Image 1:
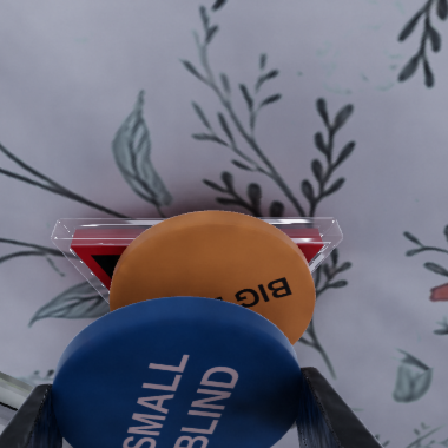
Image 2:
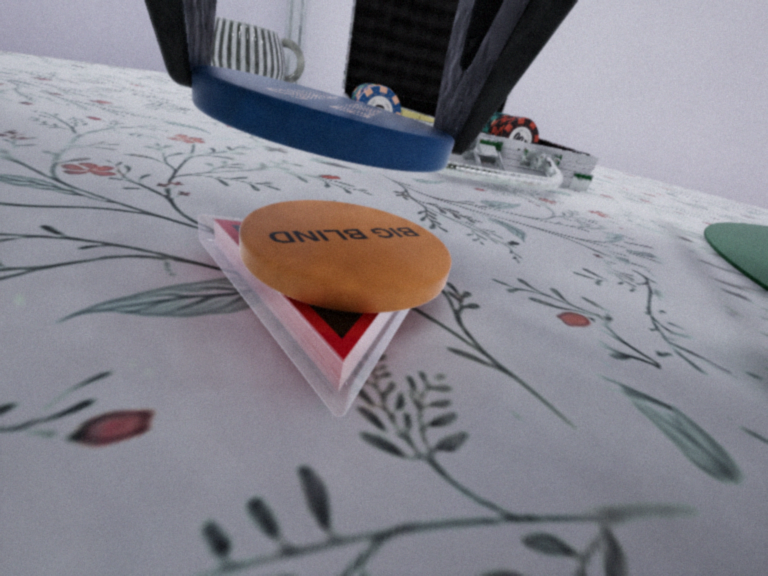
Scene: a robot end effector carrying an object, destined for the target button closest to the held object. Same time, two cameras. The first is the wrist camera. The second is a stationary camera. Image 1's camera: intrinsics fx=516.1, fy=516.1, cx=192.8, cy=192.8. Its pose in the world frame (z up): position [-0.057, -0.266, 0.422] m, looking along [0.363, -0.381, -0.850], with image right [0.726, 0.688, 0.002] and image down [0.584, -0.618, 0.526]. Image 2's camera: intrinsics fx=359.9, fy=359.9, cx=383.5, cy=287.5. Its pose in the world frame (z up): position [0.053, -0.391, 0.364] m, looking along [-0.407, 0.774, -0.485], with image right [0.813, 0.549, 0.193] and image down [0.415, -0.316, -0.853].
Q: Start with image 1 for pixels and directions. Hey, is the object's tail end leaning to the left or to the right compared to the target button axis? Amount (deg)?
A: right, 4°
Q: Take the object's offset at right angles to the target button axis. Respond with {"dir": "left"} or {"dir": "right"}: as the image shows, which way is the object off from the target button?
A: {"dir": "left"}
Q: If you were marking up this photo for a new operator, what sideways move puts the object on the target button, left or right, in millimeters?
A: Right, 8 mm
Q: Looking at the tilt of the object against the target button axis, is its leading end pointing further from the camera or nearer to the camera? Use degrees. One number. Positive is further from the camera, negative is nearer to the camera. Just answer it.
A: 0
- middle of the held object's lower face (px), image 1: (178, 384)
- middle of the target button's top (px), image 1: (212, 308)
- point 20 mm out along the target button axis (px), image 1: (215, 378)
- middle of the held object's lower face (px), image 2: (329, 133)
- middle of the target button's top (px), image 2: (351, 234)
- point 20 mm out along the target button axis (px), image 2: (365, 145)
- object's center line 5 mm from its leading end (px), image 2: (334, 106)
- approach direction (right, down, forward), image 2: [-0.19, 0.85, 0.49]
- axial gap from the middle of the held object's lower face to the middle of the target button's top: 21 mm
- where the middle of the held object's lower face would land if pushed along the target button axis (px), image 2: (318, 230)
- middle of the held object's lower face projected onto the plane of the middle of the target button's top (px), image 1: (180, 309)
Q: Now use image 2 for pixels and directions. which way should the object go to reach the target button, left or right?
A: right
